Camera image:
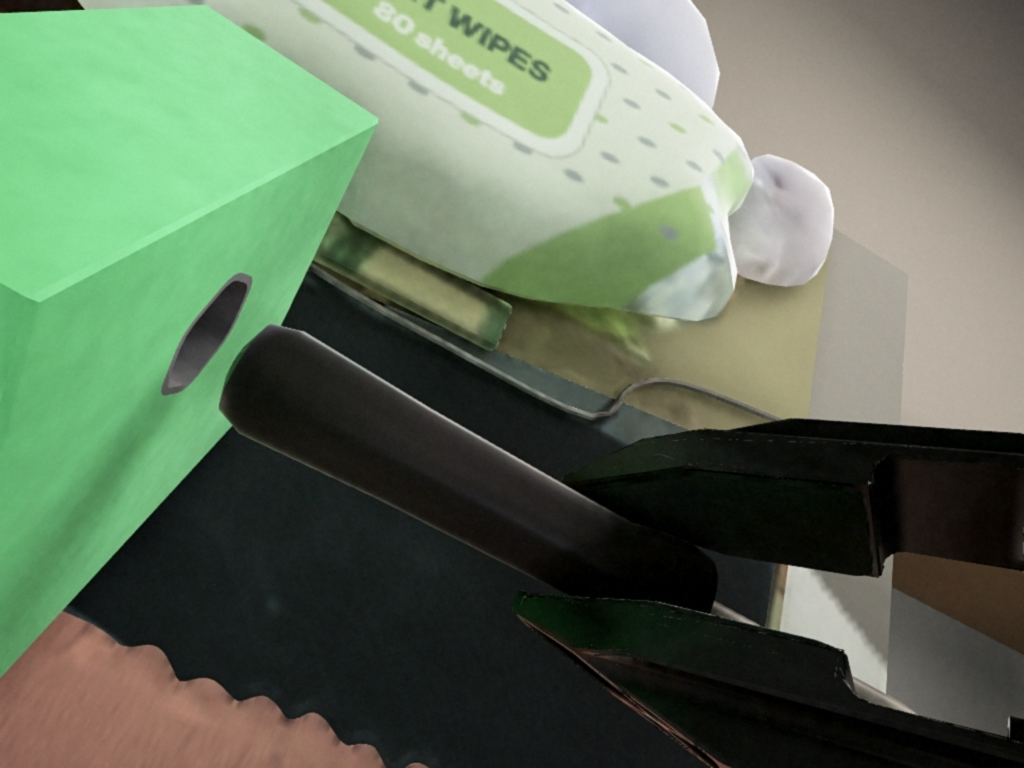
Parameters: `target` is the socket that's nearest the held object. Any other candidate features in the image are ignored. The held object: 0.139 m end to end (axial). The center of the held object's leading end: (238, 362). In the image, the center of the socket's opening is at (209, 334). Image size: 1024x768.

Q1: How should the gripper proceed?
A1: Move the held object 2 mm toward the top of the picture and 2 mm to the far side. Then guide it straight in.

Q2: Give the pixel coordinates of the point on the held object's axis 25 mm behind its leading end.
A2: (378, 438)

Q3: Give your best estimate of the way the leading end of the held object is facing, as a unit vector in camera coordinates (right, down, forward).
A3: [-0.86, -0.49, -0.13]

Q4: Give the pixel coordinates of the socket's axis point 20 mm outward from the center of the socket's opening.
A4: (319, 398)

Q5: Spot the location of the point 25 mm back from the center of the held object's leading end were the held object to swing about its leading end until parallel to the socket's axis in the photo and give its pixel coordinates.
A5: (375, 442)

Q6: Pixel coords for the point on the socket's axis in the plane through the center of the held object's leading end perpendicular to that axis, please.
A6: (246, 355)

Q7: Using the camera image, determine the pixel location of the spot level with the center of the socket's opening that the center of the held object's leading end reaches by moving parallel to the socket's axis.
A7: (201, 341)
